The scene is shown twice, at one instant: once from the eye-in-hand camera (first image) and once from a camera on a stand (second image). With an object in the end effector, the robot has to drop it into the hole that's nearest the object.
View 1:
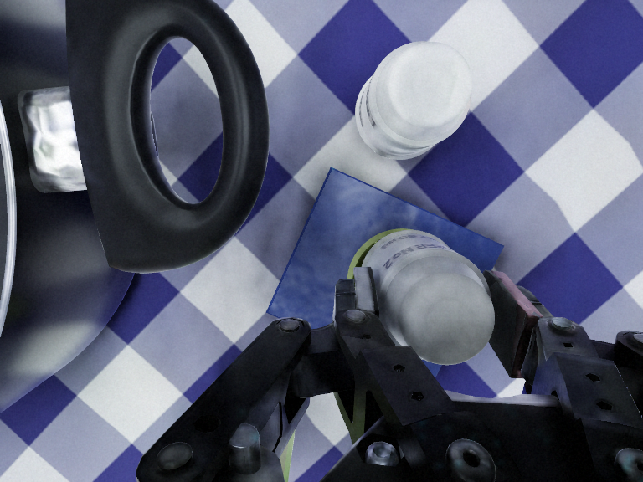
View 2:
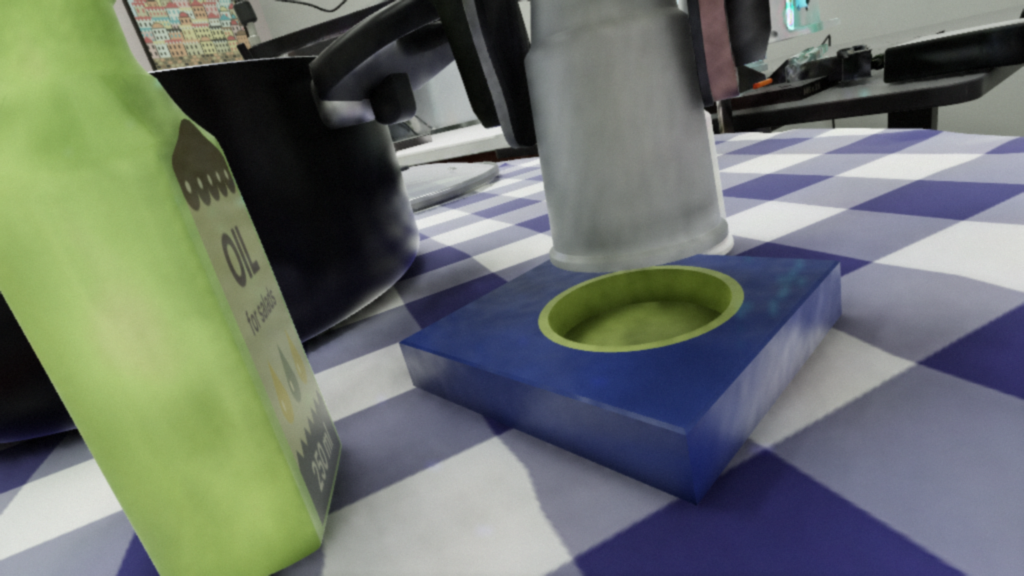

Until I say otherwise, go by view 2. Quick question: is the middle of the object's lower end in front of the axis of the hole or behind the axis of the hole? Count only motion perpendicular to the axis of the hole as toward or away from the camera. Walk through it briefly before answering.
View 2: leading end at (635, 244), hole at (635, 302)
View 1: leading end at (409, 279), hole at (401, 282)
Let g be the gap along the axis, d the offset away from view 2's camera, and s the offset to the right in view 2
s ≈ 2.5 mm
In view 2 it looks 15.1 mm out along the axis: 0.92 g + 0.4 d = 15.1
In view 1 it looks 1.0 mm out along the axis: 0.28 g - 0.9 d + 0.33 s = 1.0
Solving: g = 14.5 mm, d = 4.3 mm
=> behind
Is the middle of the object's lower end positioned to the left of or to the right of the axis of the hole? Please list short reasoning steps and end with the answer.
Leading end at (635, 244), hole at (635, 302)
Gap along the axis ≈ 14.5 mm
Pushed straight in, it lands at (643, 294)
Its miss has a component of 9.7 px to the right
Scale that way ≈ 3.8 px/mm
Offset = 9.7 / 3.8 = 2.6 mm
=> right
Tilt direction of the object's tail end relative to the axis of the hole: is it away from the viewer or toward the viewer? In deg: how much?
3° away
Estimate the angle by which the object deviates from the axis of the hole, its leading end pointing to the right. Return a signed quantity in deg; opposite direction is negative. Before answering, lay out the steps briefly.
Leading end at (635, 244)
50 mm back along its center line: (604, 43)
If it were straight, that would be at (602, 42)
The difference has a component of 2.3 px to the right
At about 4.39 px/mm, that's 2.3 / 4.39 = 0.5 mm
Its tail end leans asin(0.5 / 50) = 1° that way, so its leading end points to the left
=> -1
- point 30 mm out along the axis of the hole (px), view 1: (411, 299)
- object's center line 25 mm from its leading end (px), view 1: (419, 290)
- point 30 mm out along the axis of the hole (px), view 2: (616, 193)
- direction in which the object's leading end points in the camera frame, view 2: [0.21, 0.94, 0.28]
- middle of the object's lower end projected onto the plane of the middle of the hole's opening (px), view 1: (404, 272)
